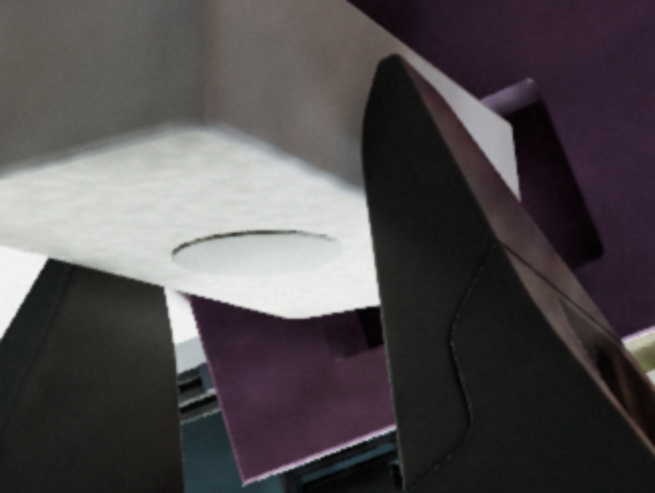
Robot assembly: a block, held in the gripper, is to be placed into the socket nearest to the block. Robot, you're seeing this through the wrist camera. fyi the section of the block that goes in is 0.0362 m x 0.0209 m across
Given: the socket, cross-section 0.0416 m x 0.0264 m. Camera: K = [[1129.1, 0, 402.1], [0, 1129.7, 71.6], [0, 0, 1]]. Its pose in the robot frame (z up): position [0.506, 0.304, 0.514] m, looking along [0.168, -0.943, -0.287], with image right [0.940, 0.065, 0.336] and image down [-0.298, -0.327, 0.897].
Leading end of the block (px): (402, 225)
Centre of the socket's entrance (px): (432, 221)
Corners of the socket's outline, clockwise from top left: (277, 190), (533, 76), (606, 255), (334, 363)
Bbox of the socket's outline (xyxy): [277, 76, 606, 363]
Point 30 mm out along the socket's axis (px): (352, 208)
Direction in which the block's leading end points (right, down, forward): [0.45, 0.32, 0.83]
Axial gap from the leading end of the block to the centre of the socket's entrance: 5 mm
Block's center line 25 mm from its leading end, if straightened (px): (330, 215)
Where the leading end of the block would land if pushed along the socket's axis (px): (413, 226)
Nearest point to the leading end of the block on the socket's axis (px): (422, 219)
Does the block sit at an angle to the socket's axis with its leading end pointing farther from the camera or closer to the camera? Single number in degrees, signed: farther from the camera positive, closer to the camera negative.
-9
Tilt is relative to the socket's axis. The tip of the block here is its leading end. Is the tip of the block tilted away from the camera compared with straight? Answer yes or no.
no
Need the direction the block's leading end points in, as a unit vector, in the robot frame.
[0.47, -0.86, 0.20]
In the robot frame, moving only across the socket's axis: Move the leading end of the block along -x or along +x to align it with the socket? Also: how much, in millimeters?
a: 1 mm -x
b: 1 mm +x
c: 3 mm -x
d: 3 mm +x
d
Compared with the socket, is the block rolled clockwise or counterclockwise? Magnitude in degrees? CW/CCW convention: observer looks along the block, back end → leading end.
12 degrees clockwise
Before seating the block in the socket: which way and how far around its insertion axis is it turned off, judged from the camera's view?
clockwise 12°
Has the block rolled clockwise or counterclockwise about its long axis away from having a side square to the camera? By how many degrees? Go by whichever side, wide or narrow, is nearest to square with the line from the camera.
33 degrees counterclockwise
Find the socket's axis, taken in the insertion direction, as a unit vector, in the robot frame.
[0.42, -0.91, 0.00]
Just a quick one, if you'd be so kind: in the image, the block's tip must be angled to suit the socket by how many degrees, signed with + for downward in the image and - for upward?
-8°
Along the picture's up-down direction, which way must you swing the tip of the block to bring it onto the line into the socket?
Upward
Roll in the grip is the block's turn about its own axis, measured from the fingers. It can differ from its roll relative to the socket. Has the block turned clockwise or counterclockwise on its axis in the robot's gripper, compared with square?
Clockwise
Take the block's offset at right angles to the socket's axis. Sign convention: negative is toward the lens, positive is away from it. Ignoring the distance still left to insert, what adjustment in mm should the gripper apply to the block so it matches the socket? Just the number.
-3
